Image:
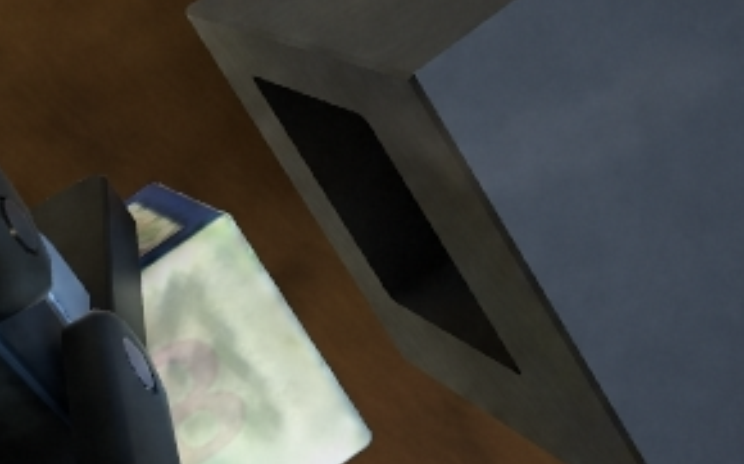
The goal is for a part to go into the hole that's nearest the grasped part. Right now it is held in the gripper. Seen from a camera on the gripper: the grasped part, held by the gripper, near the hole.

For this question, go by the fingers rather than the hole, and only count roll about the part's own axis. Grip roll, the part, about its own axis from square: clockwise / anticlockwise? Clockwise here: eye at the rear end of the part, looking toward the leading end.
anticlockwise
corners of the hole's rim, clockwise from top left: [249, 74], [364, 115], [524, 377], [391, 299]
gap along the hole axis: 17 mm
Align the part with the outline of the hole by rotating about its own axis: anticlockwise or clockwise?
clockwise
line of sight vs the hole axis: 77.5°
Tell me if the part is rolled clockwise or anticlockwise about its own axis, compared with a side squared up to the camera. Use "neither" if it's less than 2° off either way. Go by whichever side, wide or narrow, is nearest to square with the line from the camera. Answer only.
clockwise
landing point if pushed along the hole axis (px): [384, 211]
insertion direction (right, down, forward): [0.81, -0.58, 0.12]
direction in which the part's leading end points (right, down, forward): [0.81, -0.57, 0.13]
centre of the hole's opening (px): [379, 217]
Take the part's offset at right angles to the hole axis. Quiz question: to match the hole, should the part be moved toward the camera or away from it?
Away from it
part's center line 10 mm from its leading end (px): [187, 354]
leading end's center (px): [260, 302]
